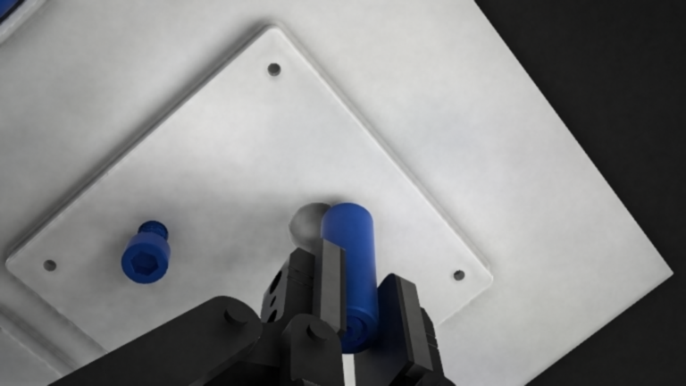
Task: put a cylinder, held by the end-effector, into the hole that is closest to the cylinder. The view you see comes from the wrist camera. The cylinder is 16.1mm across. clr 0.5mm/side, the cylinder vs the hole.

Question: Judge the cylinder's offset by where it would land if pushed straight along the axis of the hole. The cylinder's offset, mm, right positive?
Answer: 10 mm
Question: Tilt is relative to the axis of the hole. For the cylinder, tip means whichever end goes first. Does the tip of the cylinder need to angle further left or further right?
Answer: Further left
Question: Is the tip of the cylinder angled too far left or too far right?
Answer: Too far right
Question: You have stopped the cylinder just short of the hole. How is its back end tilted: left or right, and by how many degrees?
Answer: Left, 9°
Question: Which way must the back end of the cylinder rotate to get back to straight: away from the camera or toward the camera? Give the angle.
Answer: Toward the camera, 8°
